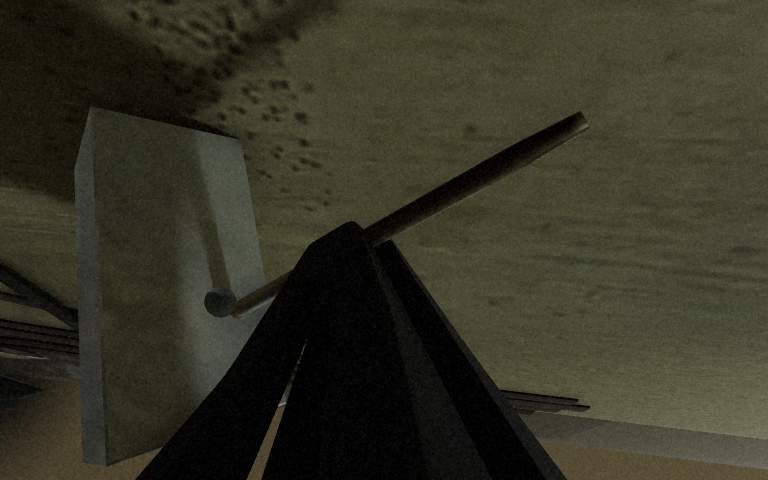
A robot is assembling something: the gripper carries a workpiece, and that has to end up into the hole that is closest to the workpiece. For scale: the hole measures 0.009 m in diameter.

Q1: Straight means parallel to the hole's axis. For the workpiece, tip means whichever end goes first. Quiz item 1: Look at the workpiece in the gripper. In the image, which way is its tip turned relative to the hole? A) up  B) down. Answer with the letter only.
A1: B
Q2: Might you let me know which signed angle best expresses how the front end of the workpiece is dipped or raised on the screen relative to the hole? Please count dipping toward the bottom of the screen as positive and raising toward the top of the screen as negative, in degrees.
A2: +9°
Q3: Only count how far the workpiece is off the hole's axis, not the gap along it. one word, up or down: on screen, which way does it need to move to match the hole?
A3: up
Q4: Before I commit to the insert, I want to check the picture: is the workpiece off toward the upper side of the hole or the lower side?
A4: It's off toward the lower side in the picture.
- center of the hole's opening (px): [221, 301]
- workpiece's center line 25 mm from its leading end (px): [296, 277]
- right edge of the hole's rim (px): [236, 305]
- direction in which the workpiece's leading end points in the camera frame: [-0.80, 0.43, 0.43]
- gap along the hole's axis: 3 mm
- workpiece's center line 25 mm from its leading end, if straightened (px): [278, 286]
